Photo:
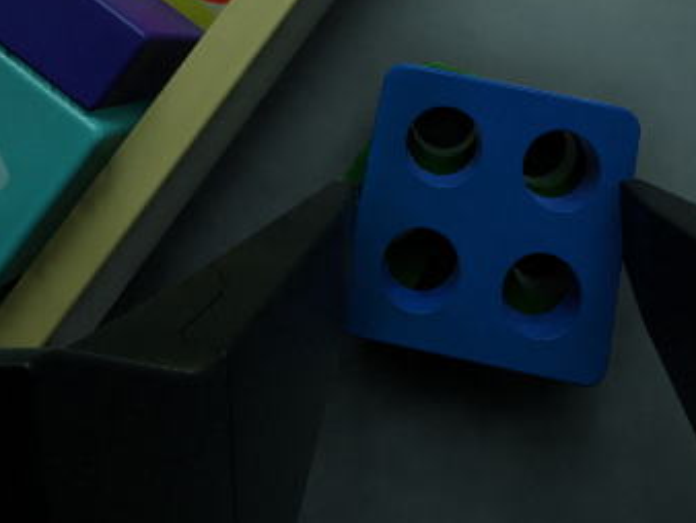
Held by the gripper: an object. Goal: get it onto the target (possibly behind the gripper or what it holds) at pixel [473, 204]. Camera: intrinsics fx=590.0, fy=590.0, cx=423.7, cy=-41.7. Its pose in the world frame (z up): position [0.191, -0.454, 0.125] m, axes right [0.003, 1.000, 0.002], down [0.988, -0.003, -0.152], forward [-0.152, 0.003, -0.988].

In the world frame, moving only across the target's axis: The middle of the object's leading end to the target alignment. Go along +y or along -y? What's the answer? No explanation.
-y

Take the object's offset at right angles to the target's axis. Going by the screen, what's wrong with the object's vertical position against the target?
It's high

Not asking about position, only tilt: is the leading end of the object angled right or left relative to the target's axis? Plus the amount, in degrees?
0°

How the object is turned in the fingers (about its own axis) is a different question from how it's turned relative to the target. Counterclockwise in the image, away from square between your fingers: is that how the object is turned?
No

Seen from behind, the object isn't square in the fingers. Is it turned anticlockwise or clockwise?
clockwise

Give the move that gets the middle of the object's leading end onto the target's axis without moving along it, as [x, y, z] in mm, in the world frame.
[0.7, -2.0, 0.0]

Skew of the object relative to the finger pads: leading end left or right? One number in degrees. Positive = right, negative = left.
0
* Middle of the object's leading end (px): (486, 206)
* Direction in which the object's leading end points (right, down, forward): [0.00, 0.15, 0.99]
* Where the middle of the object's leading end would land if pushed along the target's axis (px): (484, 200)
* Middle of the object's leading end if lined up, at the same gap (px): (475, 210)
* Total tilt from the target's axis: 0°
